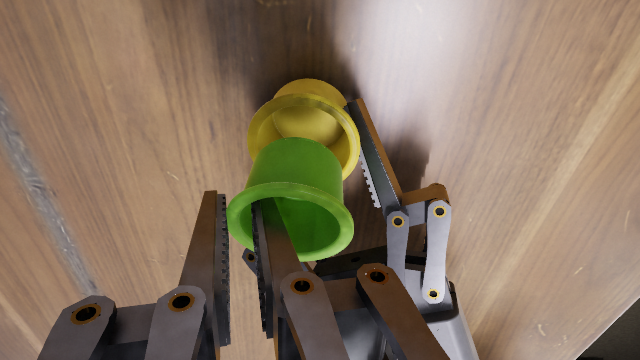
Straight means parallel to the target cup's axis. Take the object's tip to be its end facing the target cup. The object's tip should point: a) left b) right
b

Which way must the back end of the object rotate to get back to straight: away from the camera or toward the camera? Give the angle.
Toward the camera, 10°
